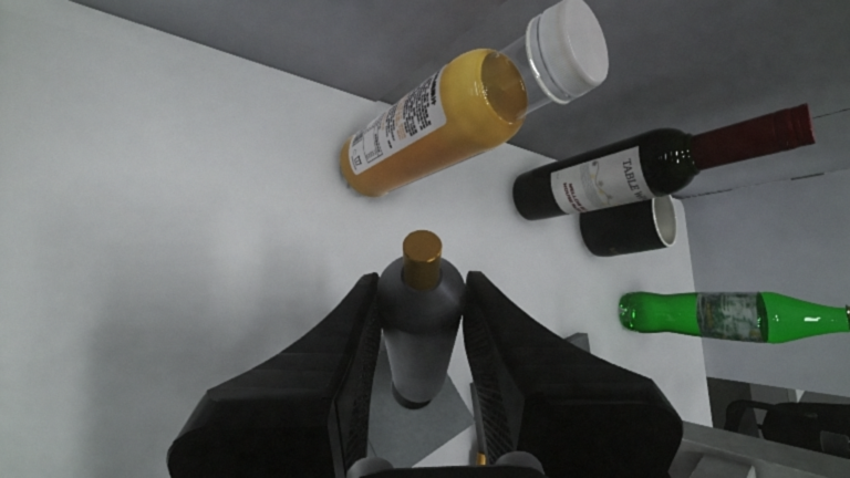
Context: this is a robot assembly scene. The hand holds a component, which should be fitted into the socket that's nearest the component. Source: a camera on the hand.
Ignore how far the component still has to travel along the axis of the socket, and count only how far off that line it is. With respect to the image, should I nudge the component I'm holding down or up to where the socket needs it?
down
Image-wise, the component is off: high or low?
High
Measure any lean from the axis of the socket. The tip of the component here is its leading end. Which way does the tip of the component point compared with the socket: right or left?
Right
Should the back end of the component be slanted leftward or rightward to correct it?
It should be slanted rightward.
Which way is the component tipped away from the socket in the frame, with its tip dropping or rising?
dropping
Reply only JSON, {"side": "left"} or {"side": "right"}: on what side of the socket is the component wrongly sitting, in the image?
{"side": "right"}
